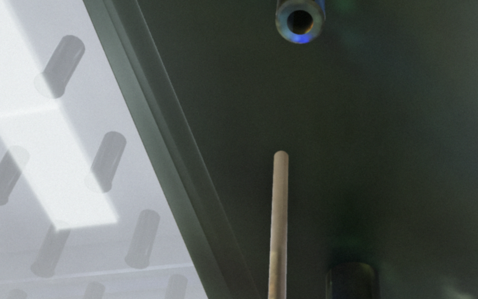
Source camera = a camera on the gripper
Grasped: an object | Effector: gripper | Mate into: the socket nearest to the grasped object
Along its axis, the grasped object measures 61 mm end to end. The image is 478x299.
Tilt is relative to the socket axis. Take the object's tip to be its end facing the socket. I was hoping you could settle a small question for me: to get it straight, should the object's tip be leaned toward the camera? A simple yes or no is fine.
No
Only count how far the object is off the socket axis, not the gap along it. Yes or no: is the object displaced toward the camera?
No
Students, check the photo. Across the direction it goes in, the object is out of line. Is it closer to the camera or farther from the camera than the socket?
Farther
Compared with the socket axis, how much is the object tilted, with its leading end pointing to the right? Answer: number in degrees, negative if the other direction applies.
-1.8
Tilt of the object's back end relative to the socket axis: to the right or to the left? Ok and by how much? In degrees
Right, 1.8°
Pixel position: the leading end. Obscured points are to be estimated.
[281, 155]
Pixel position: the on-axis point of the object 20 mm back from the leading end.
[277, 270]
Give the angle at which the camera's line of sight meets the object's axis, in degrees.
42.1°
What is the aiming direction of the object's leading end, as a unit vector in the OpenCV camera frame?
[0.05, -0.69, 0.73]
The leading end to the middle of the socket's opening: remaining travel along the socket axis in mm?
10.8 mm
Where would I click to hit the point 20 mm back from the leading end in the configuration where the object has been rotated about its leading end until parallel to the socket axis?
[272, 264]
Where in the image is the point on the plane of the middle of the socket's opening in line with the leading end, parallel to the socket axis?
[284, 110]
